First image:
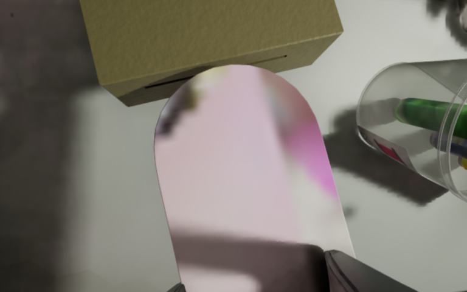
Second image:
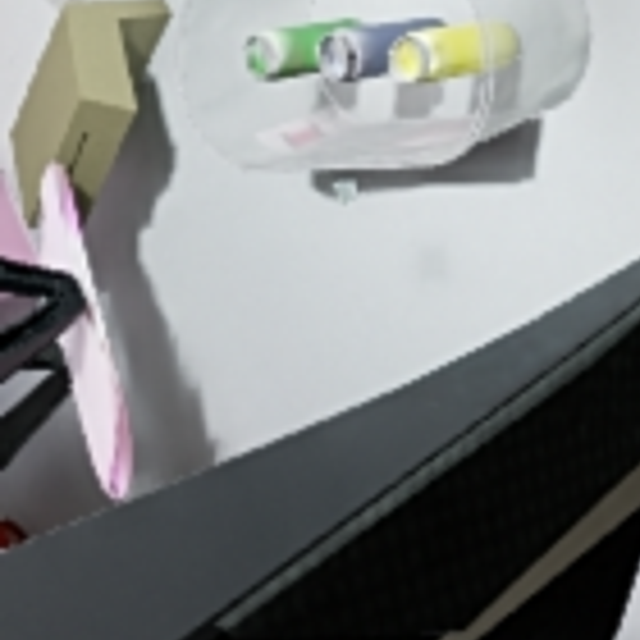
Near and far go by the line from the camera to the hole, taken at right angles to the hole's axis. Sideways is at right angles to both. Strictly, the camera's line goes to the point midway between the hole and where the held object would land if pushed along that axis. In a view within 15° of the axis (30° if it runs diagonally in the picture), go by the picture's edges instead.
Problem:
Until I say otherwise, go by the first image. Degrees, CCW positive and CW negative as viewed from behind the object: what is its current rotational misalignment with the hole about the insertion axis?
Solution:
5°

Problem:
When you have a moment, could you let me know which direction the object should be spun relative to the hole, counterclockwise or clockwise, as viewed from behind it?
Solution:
Clockwise

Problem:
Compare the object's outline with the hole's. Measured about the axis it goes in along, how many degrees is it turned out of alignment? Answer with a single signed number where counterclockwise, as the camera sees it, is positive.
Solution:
+5 degrees

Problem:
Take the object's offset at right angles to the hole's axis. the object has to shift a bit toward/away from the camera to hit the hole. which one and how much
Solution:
away, 11 mm

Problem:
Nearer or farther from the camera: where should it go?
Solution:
farther

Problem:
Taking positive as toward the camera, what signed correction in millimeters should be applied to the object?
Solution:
-11 mm

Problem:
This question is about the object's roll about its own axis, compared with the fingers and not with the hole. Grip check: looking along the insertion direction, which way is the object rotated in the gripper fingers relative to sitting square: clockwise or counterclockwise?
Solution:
Clockwise

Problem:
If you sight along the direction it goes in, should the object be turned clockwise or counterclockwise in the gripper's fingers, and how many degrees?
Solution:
Counterclockwise, 9 degrees
